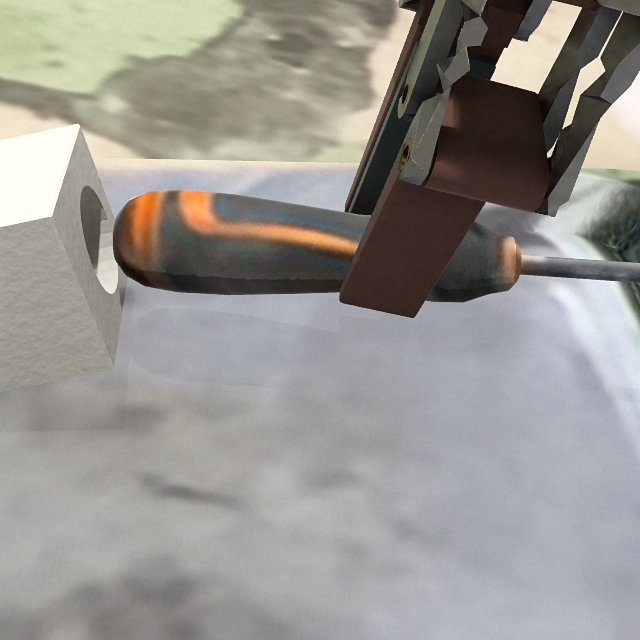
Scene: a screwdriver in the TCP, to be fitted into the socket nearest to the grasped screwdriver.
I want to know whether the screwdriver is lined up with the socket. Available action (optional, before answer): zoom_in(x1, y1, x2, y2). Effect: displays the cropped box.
zoom_in(20, 50, 370, 400)
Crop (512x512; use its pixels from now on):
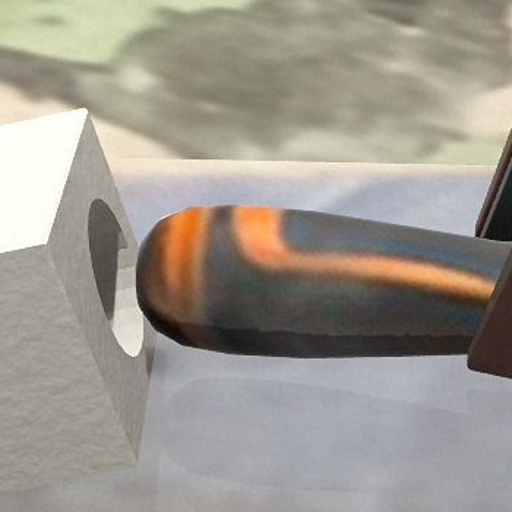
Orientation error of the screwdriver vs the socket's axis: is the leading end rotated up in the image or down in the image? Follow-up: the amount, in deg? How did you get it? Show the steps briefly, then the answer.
Leading end at (139, 273)
50 mm back along its center line: (406, 290)
If it were straight, that would be at (401, 218)
The difference has a component of 72.1 px down in the image
At about 5.41 px/mm, that's 72.1 / 5.41 = 13.3 mm
Its back end leans asin(13.3 / 50) = 15° that way, so its leading end points up in the image
Final answer: 15° up
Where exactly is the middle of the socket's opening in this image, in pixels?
(117, 277)
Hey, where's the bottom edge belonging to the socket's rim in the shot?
(136, 356)
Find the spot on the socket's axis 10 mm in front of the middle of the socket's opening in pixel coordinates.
(169, 266)
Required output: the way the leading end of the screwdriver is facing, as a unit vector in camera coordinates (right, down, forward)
[-1.00, -0.07, 0.00]
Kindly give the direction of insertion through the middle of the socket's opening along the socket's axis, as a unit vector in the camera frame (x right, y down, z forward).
[-0.98, 0.20, 0.03]
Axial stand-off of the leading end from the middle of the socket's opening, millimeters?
4.3 mm
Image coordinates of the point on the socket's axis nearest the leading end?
(139, 273)
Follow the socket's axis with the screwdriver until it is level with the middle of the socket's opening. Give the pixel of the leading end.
(116, 277)
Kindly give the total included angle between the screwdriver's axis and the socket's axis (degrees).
15
